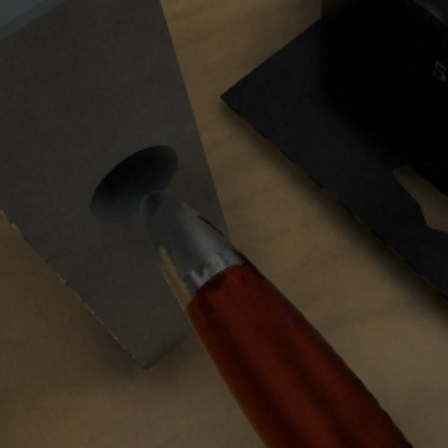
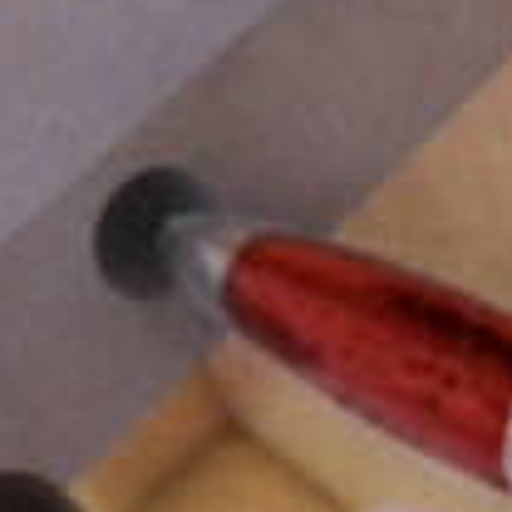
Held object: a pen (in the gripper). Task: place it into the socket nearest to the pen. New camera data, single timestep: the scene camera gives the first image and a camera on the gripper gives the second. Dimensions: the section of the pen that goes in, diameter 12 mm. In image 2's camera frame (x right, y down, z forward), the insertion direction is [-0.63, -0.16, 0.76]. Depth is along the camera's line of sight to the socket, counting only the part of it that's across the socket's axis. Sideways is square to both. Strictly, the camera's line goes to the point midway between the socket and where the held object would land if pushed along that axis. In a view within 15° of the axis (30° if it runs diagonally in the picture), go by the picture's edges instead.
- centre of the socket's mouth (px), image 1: [135, 184]
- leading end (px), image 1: [151, 198]
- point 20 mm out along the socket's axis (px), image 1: [235, 298]
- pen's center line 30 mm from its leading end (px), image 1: [295, 389]
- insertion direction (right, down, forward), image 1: [-0.67, -0.67, 0.33]
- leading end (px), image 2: [172, 235]
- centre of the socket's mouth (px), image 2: [157, 234]
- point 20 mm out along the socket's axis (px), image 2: [270, 289]
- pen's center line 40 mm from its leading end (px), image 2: [449, 372]
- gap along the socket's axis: 2.7 mm
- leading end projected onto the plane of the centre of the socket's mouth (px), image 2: [157, 228]
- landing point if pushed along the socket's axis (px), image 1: [138, 184]

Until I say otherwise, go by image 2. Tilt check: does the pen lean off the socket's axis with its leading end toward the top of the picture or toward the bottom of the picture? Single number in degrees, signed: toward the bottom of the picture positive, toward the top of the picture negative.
0

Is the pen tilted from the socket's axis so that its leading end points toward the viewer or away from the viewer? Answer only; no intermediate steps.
toward

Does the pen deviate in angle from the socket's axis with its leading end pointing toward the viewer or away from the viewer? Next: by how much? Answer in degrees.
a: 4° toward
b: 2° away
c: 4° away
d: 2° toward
a
